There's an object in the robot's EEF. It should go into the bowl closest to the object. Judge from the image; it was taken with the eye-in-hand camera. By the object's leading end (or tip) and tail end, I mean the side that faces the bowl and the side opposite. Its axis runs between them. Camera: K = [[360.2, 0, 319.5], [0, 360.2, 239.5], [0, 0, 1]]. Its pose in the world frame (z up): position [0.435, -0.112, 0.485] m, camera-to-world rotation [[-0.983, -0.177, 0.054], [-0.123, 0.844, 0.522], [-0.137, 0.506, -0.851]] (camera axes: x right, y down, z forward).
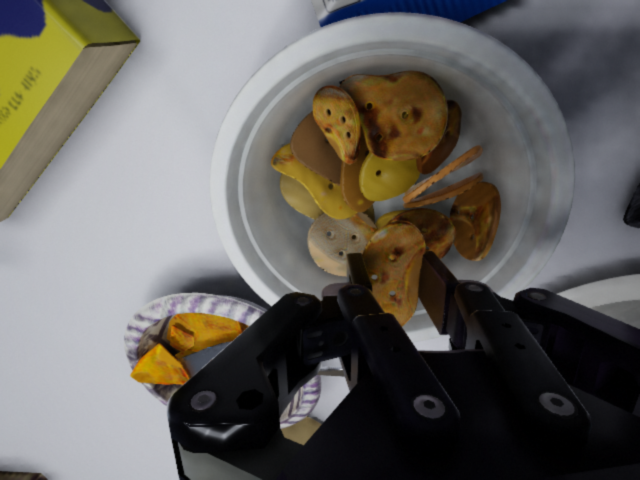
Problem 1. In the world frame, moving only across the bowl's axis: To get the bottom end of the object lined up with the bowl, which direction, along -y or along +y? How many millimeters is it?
-y, 27 mm
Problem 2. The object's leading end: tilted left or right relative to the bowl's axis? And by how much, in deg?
Left, 4 deg
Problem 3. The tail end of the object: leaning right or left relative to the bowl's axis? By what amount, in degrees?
Right, 4 deg
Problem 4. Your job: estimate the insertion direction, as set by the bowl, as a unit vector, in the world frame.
[0.00, 0.00, -1.00]
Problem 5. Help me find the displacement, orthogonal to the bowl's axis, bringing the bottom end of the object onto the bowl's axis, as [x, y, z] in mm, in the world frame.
[10.6, -26.6, 0.0]
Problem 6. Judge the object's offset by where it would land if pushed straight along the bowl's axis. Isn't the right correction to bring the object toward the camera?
Yes
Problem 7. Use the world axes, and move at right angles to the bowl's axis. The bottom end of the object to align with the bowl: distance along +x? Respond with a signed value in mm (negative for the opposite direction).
11
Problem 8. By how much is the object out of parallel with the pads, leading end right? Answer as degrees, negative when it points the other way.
6
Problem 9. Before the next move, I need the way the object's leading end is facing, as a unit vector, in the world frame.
[0.03, 0.16, -0.99]
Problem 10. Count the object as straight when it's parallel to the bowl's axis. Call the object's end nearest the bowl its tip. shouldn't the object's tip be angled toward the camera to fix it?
yes
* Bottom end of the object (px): [388, 277]
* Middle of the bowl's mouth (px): [377, 220]
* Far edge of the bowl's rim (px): [380, 335]
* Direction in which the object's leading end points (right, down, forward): [0.09, -0.37, 0.93]
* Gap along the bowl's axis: 4 mm
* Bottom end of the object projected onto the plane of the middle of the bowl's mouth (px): [387, 272]
